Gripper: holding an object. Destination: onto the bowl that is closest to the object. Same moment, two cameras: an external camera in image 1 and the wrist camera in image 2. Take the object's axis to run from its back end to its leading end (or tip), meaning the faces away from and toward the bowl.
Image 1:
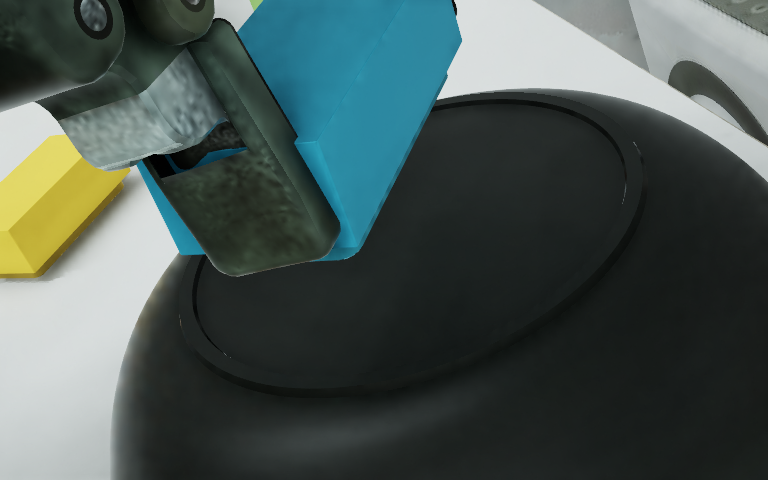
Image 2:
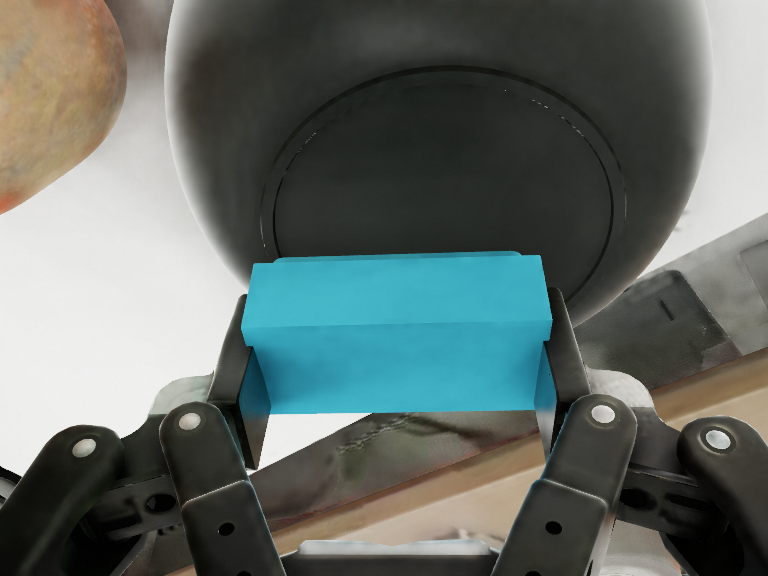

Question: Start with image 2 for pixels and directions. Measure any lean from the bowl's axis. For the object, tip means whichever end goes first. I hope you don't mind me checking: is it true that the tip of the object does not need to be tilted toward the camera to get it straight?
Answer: Yes
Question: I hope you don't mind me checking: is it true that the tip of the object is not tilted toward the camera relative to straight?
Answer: No
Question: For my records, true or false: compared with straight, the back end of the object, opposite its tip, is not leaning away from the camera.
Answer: False
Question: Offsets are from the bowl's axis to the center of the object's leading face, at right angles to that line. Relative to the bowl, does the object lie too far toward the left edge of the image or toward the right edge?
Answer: It lies too far toward the left edge.
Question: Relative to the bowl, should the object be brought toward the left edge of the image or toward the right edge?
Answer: It should be brought toward the right edge.
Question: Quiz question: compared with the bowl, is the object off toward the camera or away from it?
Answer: Toward it
